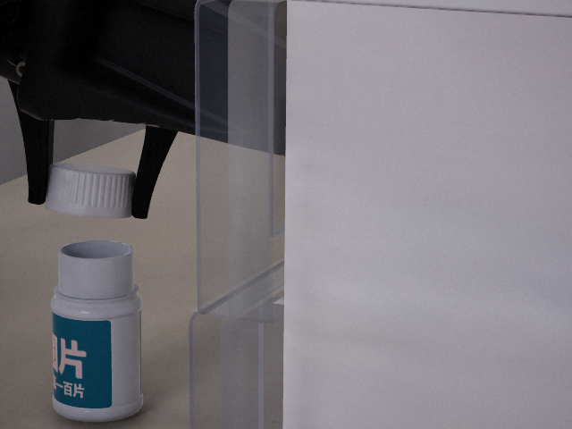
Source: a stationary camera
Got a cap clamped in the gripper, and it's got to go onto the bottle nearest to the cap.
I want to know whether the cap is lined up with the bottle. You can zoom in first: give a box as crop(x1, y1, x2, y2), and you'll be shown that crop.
crop(10, 130, 180, 300)
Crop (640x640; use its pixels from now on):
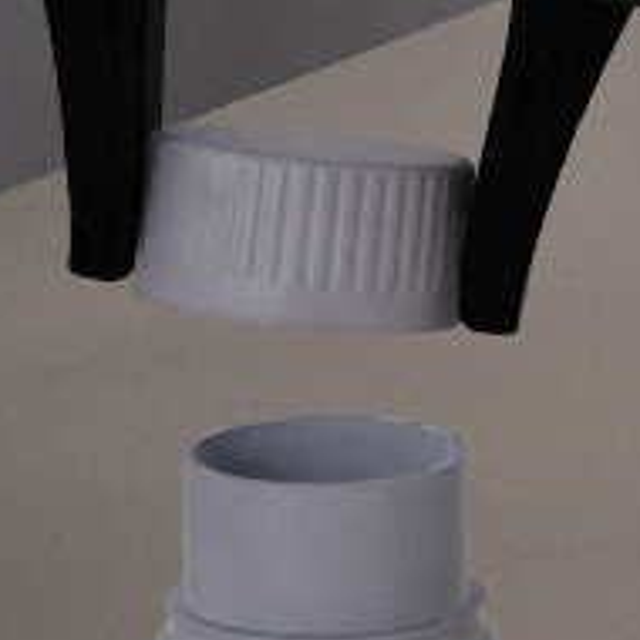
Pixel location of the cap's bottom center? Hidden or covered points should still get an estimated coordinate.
[297, 308]
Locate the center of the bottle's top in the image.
[323, 450]
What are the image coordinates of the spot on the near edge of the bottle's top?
[324, 486]
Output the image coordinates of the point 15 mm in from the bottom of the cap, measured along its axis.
[310, 172]
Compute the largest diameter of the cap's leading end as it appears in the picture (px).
331 px
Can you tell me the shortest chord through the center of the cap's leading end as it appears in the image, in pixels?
40 px
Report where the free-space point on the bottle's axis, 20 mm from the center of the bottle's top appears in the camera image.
[321, 272]
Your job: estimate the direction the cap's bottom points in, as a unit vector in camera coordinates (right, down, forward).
[-0.11, 0.99, 0.11]
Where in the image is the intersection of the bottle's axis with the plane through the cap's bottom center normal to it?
[321, 313]
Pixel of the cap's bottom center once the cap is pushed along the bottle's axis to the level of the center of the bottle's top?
[299, 443]
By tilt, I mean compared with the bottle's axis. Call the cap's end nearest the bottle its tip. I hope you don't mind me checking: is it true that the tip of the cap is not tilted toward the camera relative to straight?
No
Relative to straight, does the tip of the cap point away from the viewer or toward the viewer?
toward
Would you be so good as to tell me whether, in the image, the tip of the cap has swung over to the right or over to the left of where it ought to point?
It has swung 6° over to the left.
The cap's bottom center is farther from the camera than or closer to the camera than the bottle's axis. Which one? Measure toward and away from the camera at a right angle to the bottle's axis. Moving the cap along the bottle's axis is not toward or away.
farther
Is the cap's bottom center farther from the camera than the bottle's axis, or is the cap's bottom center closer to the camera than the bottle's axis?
farther
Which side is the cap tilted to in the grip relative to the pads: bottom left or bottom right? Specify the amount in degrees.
right, 2°
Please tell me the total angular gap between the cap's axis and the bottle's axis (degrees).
9°
